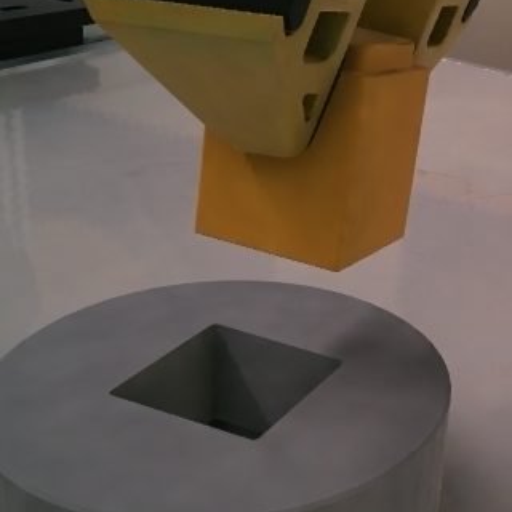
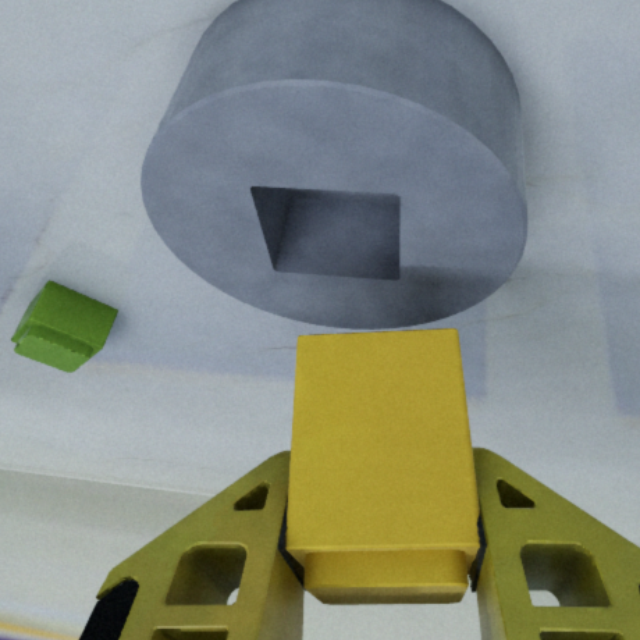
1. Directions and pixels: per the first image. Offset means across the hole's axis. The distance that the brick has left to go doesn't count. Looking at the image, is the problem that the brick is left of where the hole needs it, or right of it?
It's right of it.
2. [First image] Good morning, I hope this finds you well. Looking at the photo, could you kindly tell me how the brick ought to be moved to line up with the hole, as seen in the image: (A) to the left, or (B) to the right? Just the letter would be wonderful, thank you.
A
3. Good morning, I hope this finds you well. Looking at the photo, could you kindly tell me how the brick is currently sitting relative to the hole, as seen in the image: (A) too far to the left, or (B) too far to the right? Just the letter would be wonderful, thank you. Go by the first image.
B
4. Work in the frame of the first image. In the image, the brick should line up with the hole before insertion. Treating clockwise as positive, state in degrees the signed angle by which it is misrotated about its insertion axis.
-1.7°
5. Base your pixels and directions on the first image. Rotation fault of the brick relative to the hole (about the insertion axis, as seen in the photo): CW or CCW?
CCW
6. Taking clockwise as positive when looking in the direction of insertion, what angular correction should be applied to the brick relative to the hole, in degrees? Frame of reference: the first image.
1.7°
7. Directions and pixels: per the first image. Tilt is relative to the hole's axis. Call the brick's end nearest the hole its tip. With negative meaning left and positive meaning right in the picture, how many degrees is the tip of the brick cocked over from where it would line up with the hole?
-4.8°
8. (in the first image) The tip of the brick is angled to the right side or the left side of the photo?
It is angled to the left side.
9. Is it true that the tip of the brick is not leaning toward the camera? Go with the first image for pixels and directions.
No
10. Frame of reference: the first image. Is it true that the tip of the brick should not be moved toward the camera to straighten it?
Yes
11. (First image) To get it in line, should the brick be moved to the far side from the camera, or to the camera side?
To the camera side, 9.0 mm.
